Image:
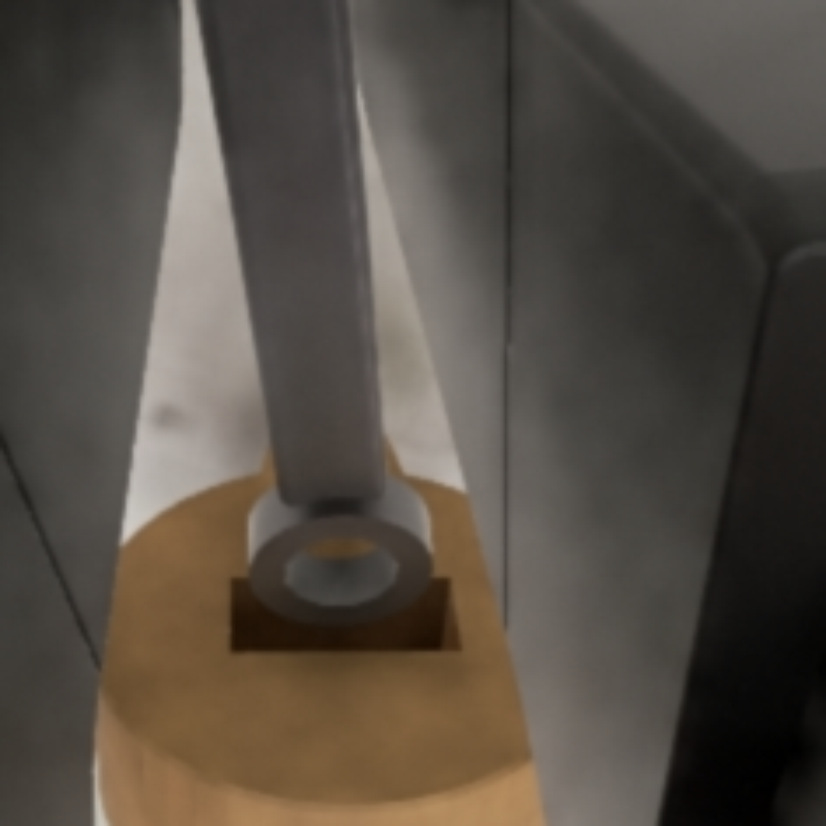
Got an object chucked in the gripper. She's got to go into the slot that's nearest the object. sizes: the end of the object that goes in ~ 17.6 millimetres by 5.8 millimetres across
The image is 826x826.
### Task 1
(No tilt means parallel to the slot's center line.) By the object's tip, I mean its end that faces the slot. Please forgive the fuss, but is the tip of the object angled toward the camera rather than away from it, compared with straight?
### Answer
No
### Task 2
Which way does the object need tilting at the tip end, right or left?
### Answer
Left
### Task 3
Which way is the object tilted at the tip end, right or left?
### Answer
Right
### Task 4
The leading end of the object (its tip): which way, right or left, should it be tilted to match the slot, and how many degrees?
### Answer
Left, 7°
